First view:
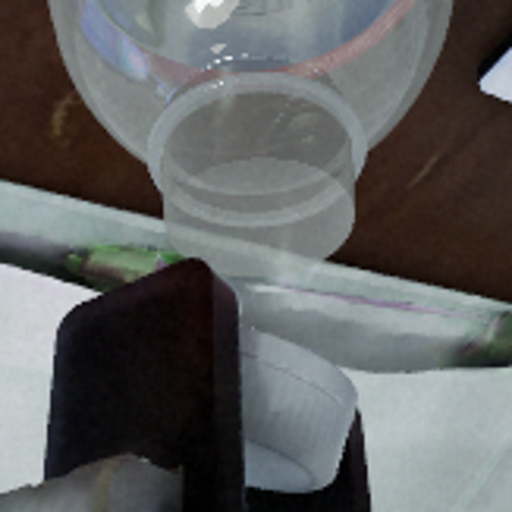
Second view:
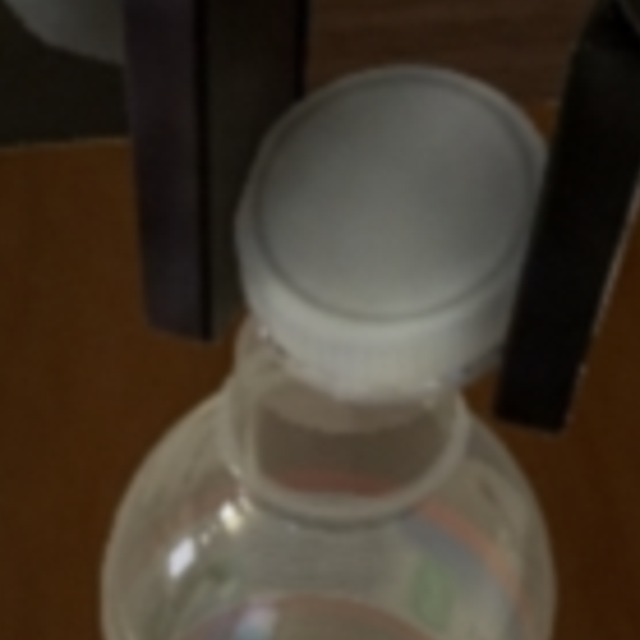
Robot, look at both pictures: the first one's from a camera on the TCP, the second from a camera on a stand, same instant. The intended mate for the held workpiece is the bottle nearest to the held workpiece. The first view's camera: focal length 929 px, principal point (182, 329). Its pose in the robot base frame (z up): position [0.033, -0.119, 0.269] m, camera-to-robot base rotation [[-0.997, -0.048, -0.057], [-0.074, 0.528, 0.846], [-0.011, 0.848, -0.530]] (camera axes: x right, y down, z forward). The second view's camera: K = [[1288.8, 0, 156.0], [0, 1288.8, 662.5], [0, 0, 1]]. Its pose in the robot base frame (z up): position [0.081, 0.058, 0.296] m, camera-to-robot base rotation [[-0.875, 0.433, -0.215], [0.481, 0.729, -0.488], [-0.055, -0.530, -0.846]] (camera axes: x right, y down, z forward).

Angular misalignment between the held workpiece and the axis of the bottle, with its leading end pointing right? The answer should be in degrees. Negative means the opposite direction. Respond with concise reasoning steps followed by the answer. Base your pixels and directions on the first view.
Leading end at (246, 368)
10 mm back along its center line: (223, 442)
If it were straight, that would be at (248, 440)
The difference has a component of 24.8 px left
At about 8.24 px/mm, that's 24.8 / 8.24 = 3.0 mm
Its tail end leans asin(3.0 / 10) = 17° that way, so its leading end points right
Answer: 17

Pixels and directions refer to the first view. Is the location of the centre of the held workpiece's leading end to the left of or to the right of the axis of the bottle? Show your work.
Leading end at (246, 368), bottle at (258, 223)
Gap along the axis ≈ 17.4 mm
Pushed straight on, it lands at (242, 257)
Its miss has a component of 17.0 px left
Scale that way ≈ 7.56 px/mm
Offset = 17.0 / 7.56 = 2.2 mm
Answer: Left

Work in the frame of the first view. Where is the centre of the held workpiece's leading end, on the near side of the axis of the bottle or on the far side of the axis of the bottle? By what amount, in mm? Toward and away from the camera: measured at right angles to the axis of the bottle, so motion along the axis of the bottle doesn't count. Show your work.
The first view: leading end at (246, 368), bottle at (258, 223)
The second view: leading end at (394, 267), bottle at (346, 349)
Let g be the gap along the axis, d the offset away from the first view's camera, and s the offset to the right in the first view
s ≈ -2.3 mm
In the first view it looks 18.2 mm out along the axis: 0.78 g + 0.62 d + 0.01 s = 18.2
In the second view it looks 7.8 mm out along the axis: 0.72 g - 0.48 d + 0.5 s = 7.8
Solving: g = 17.4 mm, d = 7.5 mm
Answer: Far side, 7.5 mm

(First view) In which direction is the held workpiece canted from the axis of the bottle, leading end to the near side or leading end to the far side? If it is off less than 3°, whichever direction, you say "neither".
Near side
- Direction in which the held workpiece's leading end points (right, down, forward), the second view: [0.19, 0.23, 0.95]
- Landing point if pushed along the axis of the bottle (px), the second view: (377, 396)

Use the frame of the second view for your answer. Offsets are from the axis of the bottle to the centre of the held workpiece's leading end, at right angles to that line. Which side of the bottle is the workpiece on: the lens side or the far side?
the lens side

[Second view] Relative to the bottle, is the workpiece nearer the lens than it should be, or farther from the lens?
Nearer

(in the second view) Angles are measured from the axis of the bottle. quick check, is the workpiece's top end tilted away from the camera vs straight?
no

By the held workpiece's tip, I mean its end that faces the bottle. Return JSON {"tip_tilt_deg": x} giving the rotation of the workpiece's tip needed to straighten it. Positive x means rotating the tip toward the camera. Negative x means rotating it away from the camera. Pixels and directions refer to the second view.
{"tip_tilt_deg": 19}
